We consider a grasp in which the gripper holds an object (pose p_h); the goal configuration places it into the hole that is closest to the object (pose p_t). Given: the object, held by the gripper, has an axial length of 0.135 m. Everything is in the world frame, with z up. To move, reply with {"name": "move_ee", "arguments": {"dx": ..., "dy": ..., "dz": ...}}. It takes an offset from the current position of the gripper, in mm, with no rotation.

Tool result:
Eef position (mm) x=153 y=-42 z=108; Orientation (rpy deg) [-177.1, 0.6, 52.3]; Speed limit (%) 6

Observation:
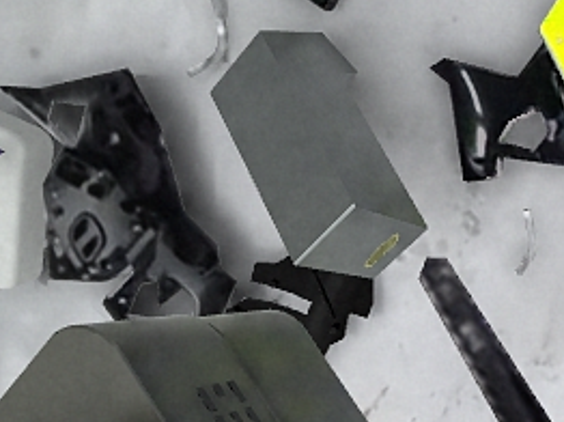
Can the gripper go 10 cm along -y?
{"name": "move_ee", "arguments": {"dx": 0, "dy": -100, "dz": 0}}
